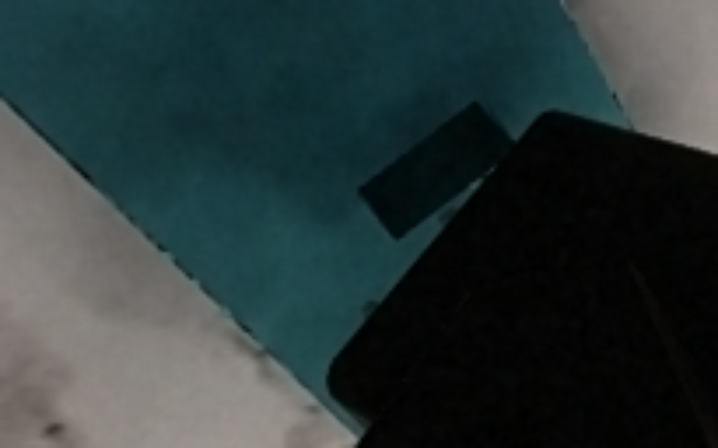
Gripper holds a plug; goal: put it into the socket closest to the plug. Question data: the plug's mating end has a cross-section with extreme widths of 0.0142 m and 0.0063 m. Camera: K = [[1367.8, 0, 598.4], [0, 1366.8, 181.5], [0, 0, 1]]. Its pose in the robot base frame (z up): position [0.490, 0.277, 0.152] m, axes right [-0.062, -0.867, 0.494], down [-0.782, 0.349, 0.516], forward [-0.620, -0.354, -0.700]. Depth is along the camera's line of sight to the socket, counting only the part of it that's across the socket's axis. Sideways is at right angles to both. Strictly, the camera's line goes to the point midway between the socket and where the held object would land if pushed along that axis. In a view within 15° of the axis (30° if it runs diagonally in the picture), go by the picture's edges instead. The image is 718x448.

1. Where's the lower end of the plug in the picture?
(411, 269)

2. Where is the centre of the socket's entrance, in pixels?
(438, 169)

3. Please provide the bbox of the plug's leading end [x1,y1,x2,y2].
[353, 203, 466, 335]

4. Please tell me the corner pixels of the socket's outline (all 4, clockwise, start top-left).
(354, 191), (483, 94), (518, 148), (396, 241)

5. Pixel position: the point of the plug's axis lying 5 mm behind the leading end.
(438, 282)

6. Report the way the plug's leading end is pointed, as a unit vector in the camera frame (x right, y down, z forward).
[-0.67, -0.22, 0.71]

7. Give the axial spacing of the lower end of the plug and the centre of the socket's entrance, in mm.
8.3

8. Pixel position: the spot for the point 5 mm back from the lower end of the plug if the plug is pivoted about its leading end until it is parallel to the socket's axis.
(430, 296)

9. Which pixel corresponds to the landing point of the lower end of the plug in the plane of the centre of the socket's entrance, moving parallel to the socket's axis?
(380, 226)

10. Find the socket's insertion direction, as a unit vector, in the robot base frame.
[0.00, 0.00, -1.00]

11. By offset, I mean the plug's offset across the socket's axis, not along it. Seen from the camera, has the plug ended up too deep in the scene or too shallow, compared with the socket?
Too deep

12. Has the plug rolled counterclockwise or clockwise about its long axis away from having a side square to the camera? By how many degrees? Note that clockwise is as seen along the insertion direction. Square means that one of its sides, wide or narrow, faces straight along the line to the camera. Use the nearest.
19° clockwise

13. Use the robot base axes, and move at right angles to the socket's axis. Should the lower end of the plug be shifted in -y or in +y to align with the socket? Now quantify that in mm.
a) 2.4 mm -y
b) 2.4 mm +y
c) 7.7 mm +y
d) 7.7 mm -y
d

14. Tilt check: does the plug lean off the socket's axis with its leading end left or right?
left

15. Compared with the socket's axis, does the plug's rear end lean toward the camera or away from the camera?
toward

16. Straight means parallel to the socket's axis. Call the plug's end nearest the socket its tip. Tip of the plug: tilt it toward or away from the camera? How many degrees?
Toward, 8°

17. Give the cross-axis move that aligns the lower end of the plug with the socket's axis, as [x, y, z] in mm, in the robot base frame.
[4.6, -7.7, 0.0]
